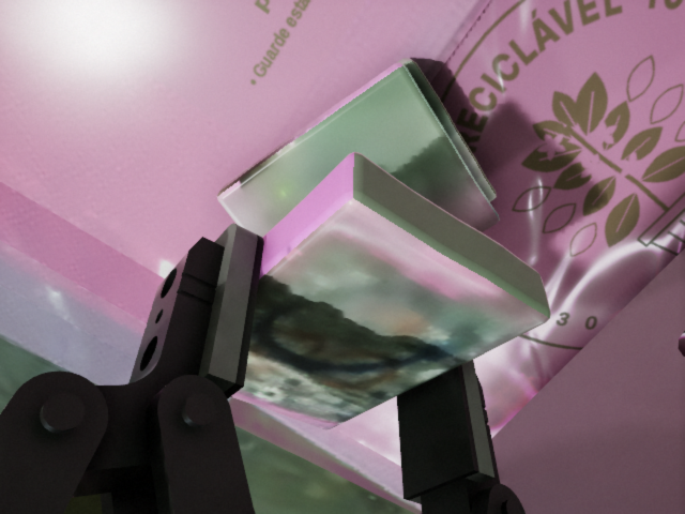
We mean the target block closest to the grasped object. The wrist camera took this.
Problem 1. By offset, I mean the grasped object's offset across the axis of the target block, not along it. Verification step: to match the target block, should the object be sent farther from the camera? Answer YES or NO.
NO
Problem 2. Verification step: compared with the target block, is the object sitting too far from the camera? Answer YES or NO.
YES
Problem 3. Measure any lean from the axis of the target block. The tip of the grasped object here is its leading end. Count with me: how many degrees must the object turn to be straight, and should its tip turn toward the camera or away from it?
28 degrees, away from the camera.
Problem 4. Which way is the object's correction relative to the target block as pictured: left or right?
Right
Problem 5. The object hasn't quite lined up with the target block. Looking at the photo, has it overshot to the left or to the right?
It has overshot to the left.
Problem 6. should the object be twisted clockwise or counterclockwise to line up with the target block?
clockwise
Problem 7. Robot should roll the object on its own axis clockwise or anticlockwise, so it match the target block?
clockwise
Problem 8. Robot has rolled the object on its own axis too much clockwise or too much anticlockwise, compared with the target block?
anticlockwise
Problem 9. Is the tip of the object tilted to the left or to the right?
The tip is tilted to the right.
